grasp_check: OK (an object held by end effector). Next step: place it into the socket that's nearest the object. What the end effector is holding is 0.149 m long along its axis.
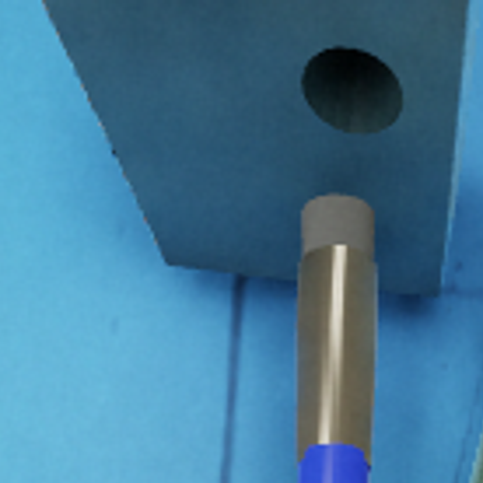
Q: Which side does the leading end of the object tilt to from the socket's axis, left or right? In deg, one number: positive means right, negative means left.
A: -7.1

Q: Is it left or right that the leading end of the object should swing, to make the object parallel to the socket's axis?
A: Right

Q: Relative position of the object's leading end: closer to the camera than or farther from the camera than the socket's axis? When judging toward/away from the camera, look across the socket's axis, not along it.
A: Farther

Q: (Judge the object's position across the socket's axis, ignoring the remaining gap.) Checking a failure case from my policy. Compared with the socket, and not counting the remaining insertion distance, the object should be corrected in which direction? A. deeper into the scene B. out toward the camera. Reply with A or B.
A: B

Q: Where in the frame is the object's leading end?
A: [338, 214]

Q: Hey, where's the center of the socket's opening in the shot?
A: [352, 93]

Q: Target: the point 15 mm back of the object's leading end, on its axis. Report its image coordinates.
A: [336, 352]

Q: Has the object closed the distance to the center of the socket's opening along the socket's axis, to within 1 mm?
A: No

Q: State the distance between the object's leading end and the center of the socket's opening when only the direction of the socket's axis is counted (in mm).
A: 7

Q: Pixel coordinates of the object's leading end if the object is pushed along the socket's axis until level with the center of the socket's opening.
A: [348, 145]

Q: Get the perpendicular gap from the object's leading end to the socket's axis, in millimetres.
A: 7
